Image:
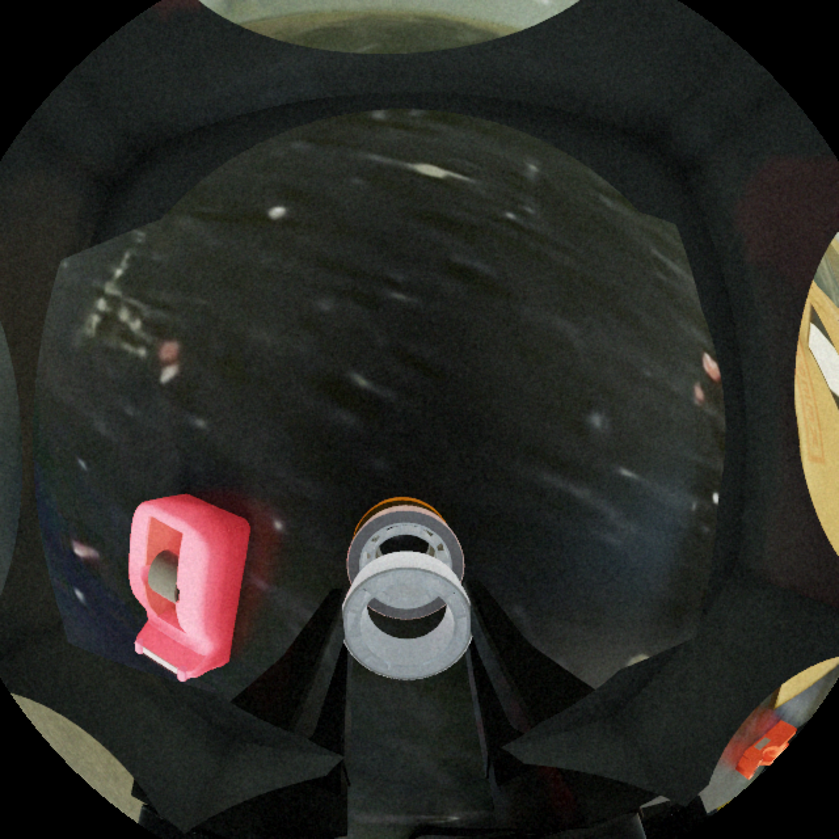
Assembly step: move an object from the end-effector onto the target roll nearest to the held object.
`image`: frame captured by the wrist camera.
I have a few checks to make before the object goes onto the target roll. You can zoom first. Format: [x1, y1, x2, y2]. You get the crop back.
[250, 480, 510, 740]
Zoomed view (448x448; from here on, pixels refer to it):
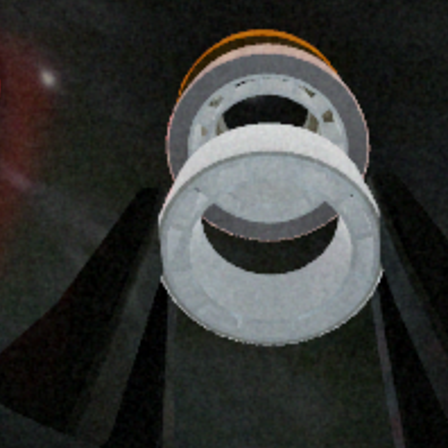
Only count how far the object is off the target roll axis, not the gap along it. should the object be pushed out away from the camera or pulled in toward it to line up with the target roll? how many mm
pulled in toward the camera, 7.2 mm
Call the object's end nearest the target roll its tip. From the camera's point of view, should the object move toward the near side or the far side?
Toward the near side.
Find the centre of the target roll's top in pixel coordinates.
(267, 150)
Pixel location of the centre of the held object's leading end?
(269, 216)
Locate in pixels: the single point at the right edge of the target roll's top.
(370, 149)
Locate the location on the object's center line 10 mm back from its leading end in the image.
(270, 238)
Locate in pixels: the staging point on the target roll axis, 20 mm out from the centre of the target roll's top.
(267, 180)
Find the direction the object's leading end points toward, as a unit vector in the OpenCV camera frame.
[-0.04, 0.16, 0.99]
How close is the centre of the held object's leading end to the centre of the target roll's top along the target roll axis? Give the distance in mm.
20.4 mm
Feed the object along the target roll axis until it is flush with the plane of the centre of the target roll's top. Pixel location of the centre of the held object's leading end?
(269, 181)
